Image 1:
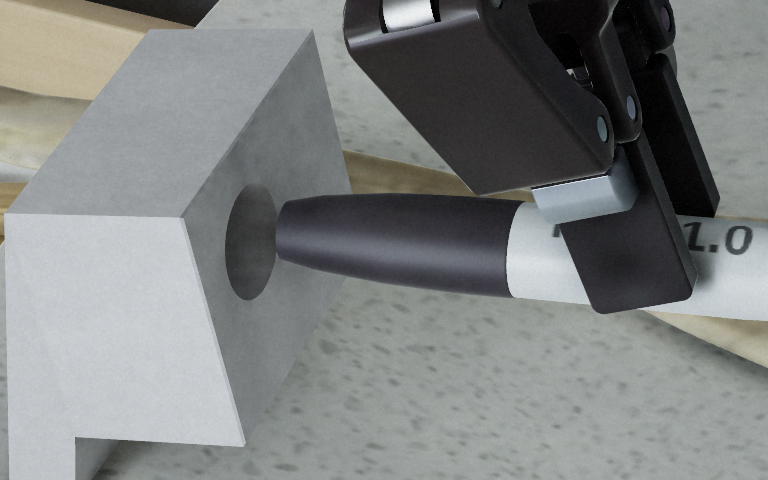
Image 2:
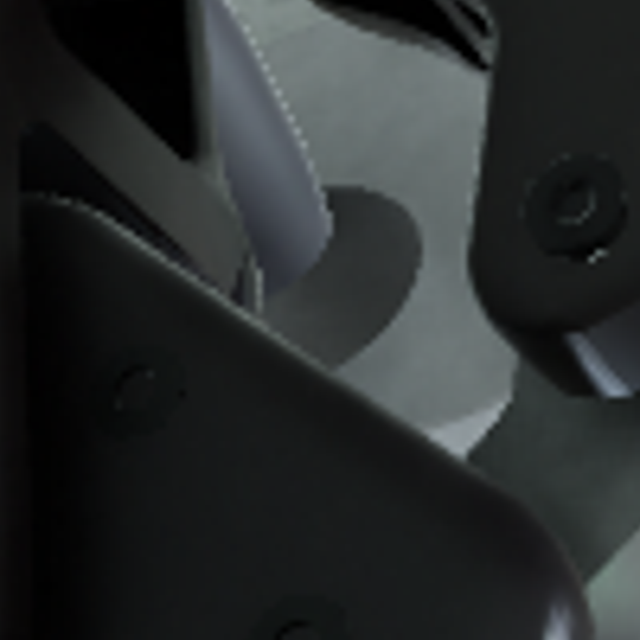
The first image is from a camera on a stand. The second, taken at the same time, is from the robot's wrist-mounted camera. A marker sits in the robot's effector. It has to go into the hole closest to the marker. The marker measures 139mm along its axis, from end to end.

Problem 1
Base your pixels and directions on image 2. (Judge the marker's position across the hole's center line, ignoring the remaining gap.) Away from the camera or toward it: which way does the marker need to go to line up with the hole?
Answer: away

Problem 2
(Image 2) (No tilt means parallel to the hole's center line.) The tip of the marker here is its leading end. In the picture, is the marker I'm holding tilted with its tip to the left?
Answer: No

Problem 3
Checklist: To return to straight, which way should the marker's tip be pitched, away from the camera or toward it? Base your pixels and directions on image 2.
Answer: The tip should be pitched 7° away from the camera.

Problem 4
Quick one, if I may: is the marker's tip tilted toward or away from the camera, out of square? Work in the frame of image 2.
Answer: Toward
